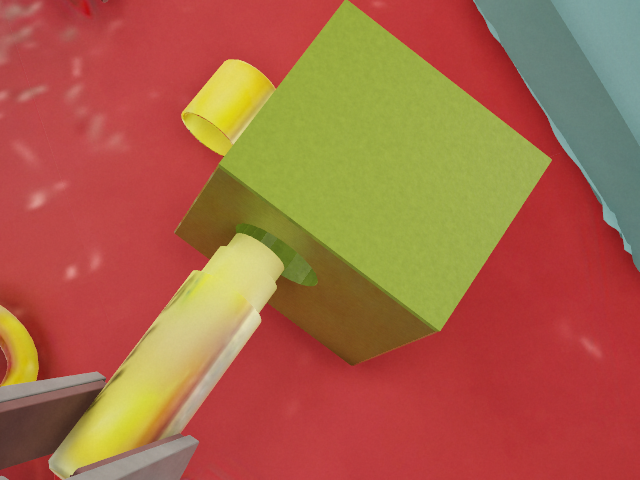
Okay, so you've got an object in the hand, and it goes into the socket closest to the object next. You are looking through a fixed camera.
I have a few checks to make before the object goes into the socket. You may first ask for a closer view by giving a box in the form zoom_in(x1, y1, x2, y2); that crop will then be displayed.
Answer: zoom_in(70, 90, 460, 480)
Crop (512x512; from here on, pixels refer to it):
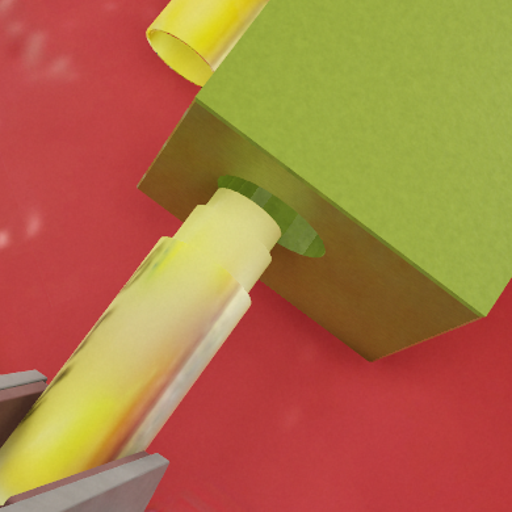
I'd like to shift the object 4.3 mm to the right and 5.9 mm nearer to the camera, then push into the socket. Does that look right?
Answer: Yes. It's already straight, so go ahead.
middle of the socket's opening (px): [270, 217]
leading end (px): [249, 213]
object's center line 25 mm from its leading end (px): [182, 303]
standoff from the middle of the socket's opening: 0.4 mm
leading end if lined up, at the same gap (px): [269, 218]
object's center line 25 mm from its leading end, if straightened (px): [182, 303]
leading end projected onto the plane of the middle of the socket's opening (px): [250, 211]
